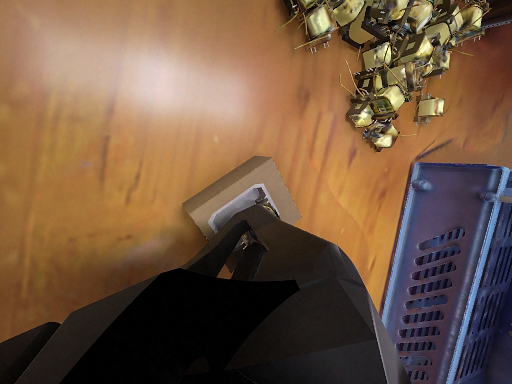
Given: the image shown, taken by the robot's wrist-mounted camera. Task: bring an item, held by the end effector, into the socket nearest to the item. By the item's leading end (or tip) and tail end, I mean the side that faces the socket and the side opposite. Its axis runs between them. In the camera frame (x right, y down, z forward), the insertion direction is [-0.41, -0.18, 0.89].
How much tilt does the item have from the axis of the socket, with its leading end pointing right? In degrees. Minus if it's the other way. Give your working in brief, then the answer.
Leading end at [253, 221]
10 mm back along its center line: [264, 224]
If it were straight, that would be at [262, 227]
The difference has a component of 2.7 px right
At about 1.93 px/mm, that's 2.7 / 1.93 = 1.4 mm
Its tail end leans asin(1.4 / 10) = 8° that way, so its leading end points left
Answer: -8
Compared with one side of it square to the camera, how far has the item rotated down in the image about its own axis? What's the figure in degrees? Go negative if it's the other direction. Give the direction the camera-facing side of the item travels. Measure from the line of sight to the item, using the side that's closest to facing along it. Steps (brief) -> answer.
Across its leading end, its midline runs from [234, 238] to [270, 205]
Square to the camera, that would run from [245, 245] to [261, 197]
So it's rolled about 35° up in the image
Answer: -35
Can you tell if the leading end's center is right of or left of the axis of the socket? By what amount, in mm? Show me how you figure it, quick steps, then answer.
Leading end at [253, 221], socket at [246, 217]
Gap along the axis ≈ 4.9 mm
Pushed straight in, it lands at [249, 218]
Its miss has a component of 3.9 px right
Scale that way ≈ 1.79 px/mm
Offset = 3.9 / 1.79 = 2.2 mm
Answer: Right, 2.2 mm
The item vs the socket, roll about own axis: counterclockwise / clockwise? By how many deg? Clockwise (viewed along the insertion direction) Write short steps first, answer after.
Across its leading end, its midline runs from [234, 238] to [270, 205]
Matched to the socket, that would run from [234, 237] to [270, 205]
So it's rolled about 1° counterclockwise
Answer: Counterclockwise, 1°
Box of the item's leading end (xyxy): [225, 192, 277, 250]
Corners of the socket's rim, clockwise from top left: [210, 218], [259, 184], [277, 216], [232, 251]
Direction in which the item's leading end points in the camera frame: [-0.54, -0.07, 0.84]
